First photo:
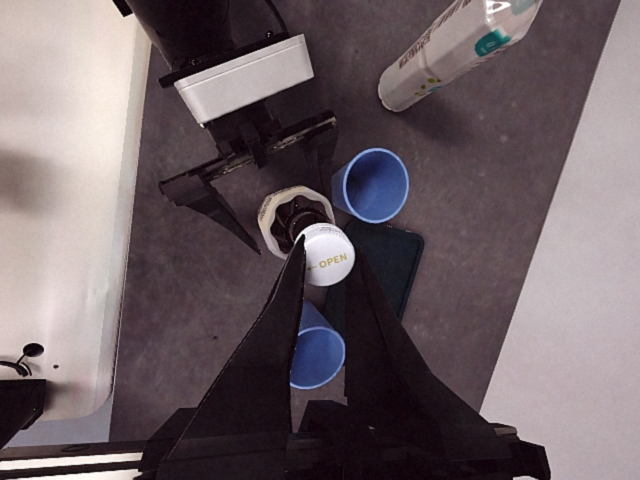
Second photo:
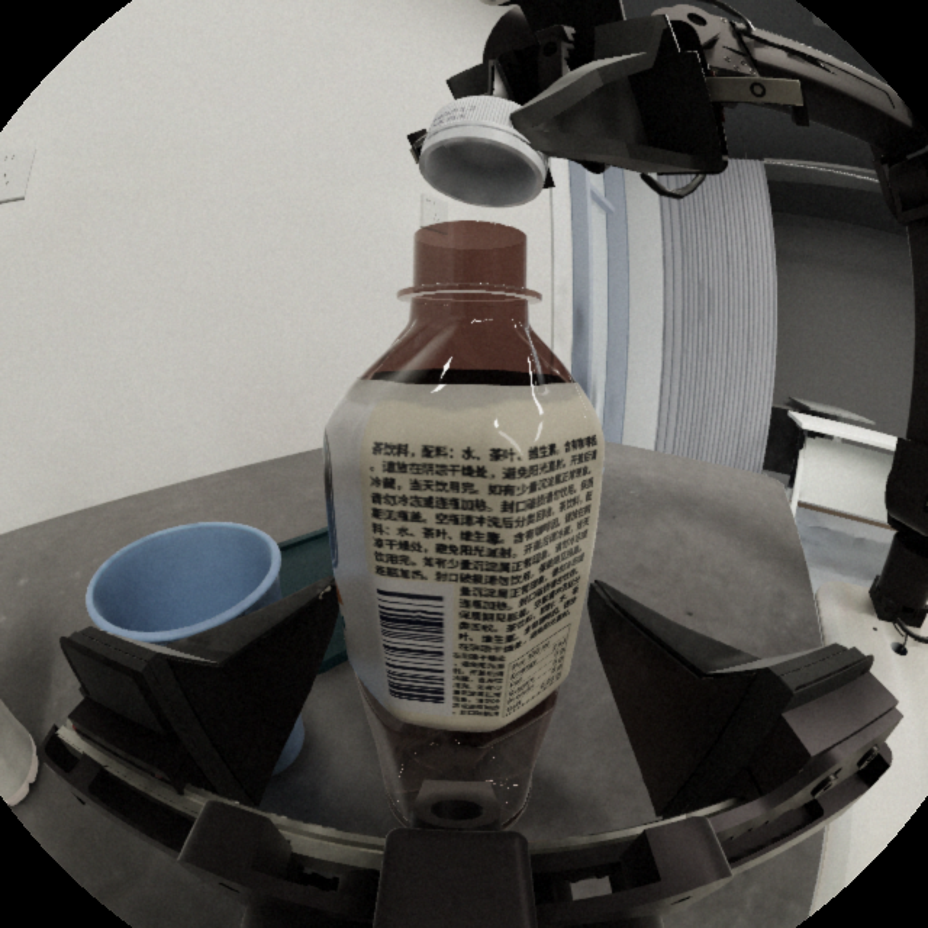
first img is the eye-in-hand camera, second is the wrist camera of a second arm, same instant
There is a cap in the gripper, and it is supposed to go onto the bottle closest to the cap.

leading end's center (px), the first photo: [320, 248]
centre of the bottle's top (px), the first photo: [312, 233]
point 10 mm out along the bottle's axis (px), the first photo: [316, 235]
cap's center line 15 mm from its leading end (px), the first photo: [326, 262]
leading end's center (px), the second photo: [480, 176]
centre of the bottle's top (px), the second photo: [470, 236]
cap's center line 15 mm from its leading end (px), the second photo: [491, 134]
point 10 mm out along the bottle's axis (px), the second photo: [471, 195]
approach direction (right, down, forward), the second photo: [-0.02, 0.96, 0.29]
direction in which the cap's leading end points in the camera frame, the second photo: [-0.20, 0.97, 0.11]
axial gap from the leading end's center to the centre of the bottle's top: 17.6 mm
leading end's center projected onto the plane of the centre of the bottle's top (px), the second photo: [479, 243]
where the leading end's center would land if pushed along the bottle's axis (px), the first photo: [313, 242]

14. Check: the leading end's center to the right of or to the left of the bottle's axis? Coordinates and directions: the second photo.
right

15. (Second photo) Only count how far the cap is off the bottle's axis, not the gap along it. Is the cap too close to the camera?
No.

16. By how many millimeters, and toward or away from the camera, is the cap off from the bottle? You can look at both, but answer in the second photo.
5.5 mm away from the camera.

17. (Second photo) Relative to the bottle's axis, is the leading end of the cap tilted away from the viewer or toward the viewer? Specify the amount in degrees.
toward, 11°

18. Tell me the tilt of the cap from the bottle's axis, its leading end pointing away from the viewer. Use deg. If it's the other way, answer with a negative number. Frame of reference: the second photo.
-11

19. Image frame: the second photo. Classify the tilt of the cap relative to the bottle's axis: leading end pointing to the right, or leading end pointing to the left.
left

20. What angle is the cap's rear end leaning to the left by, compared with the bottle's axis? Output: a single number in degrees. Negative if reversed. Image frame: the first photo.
5

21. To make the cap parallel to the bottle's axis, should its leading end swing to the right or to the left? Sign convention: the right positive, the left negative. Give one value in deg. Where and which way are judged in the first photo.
-5
